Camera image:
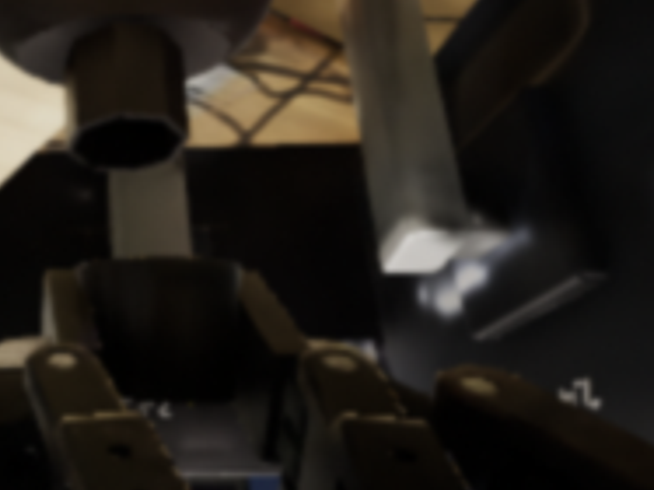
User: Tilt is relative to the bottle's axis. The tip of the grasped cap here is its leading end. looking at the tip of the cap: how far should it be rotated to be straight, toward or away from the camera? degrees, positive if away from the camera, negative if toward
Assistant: +14°

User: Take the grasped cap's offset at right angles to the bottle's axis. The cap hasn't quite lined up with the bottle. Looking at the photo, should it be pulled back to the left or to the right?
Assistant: It should be pulled back to the left.

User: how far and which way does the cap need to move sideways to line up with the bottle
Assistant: 5 mm left

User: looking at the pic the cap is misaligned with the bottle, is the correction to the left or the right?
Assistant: to the left
